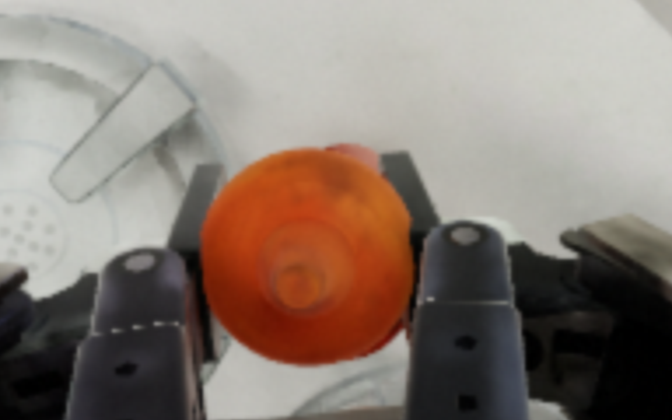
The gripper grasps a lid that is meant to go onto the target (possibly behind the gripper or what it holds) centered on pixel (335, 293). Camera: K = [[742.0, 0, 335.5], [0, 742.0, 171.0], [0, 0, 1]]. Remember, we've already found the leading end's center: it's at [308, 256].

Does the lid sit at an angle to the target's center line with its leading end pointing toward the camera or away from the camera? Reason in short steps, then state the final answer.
If it were straight, the lid would be seen about 17° from end-on
It's seen about 7° from end-on
Its tail end leans 17 - 7 = 10° toward the camera, so its leading end points away from the camera
Answer: Away
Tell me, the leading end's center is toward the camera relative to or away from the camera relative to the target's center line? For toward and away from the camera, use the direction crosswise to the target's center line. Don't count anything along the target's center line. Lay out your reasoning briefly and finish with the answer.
Leading end at [308, 256], target at [335, 293]
Gap along the axis ≈ 26.9 mm
Pushed straight on, it lands at [309, 215]
Its miss has a component of 79.2 px toward the camera
Scale that way ≈ 4.81 px/mm
Offset = 79.2 / 4.81 = 16.5 mm
Answer: Toward
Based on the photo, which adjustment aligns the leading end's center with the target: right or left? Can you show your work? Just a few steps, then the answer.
Leading end at [308, 256], target at [335, 293]
Gap along the axis ≈ 26.9 mm
Pushed straight on, it lands at [309, 215]
Its miss has a component of 23.3 px left
Scale that way ≈ 5.0 px/mm
Offset = 23.3 / 5.0 = 4.7 mm
Answer: Right
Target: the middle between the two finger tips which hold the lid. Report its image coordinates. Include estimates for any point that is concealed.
[307, 203]
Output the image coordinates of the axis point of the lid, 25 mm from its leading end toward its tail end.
[308, 282]
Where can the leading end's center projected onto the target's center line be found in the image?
[340, 350]
